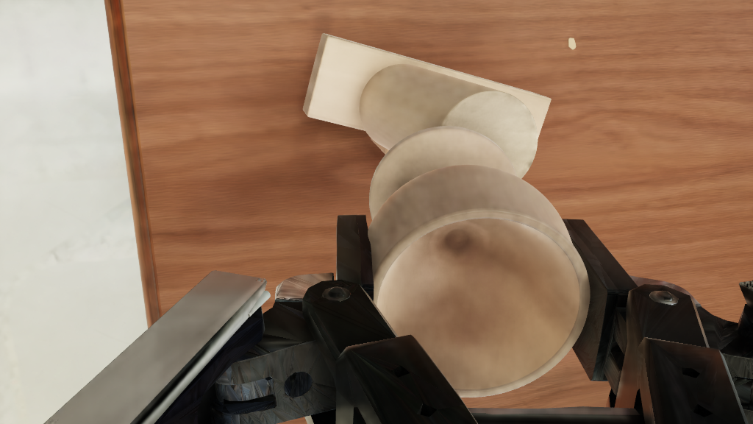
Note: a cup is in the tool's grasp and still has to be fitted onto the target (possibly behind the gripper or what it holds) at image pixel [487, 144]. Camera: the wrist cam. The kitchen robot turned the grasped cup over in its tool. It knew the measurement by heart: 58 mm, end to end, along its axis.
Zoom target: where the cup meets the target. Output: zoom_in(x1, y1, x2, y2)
zoom_in(230, 0, 650, 420)
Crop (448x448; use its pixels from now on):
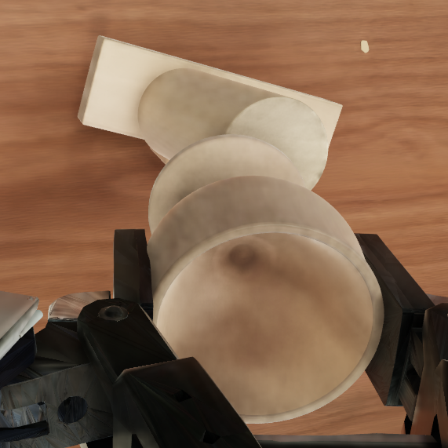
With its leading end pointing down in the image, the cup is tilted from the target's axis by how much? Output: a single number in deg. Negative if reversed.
-8
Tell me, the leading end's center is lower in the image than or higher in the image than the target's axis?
lower
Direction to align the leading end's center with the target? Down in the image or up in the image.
up
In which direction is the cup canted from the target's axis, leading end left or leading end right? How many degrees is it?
10° right
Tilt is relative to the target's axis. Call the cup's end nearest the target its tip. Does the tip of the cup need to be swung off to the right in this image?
No.
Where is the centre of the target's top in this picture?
x=274, y=154
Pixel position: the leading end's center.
x=226, y=207
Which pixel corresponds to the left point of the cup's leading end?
x=148, y=206
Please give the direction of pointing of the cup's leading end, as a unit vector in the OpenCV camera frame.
[-0.04, -0.44, 0.90]
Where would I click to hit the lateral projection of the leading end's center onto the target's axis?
x=286, y=160
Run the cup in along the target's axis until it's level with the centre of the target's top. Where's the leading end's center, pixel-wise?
x=217, y=199
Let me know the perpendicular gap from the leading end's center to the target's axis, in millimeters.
19.6
